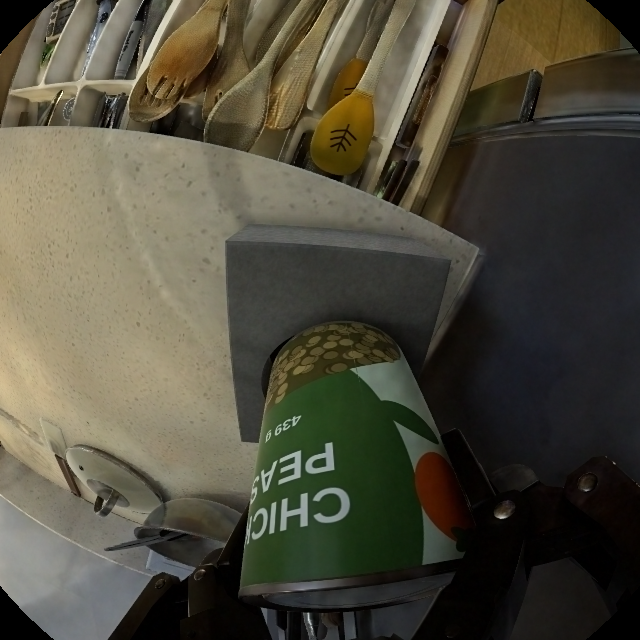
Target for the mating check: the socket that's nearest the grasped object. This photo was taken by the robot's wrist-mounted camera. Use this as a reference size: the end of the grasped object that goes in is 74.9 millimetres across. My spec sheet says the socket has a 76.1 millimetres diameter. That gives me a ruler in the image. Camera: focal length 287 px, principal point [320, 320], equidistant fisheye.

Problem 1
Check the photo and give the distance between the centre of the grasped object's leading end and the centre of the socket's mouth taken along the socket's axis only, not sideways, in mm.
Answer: 2.6

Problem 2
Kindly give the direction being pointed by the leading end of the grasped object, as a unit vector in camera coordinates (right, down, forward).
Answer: [-0.03, -0.46, 0.89]

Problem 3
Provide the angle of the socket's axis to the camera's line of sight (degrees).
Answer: 40

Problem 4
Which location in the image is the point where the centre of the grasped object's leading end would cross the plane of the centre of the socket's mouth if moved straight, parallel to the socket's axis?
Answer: [339, 377]

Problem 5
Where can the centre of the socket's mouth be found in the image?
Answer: [328, 386]

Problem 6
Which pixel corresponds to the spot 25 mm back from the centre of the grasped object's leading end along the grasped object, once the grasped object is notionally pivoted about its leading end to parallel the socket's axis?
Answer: [345, 412]

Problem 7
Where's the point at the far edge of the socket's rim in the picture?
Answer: [335, 429]

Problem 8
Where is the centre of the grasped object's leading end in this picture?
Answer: [339, 380]

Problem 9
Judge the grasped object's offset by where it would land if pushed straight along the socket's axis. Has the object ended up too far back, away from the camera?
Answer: No

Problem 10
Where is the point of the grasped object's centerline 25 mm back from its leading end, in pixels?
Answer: [343, 413]
